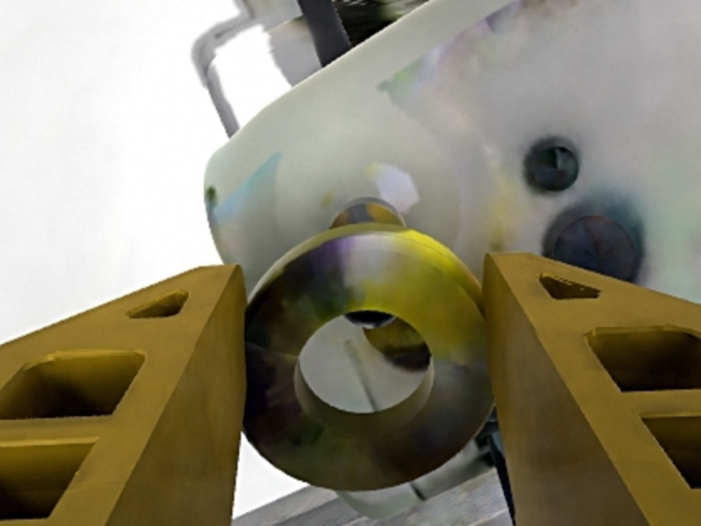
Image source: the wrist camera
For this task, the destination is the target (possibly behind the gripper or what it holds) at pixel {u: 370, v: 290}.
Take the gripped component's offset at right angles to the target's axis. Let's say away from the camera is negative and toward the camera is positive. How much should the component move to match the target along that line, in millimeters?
+5.3 mm
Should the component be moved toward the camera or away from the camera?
toward the camera
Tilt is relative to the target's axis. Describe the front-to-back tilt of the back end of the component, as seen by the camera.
Leaning away from the camera
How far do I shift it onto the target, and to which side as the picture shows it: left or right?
1.2 mm to the right
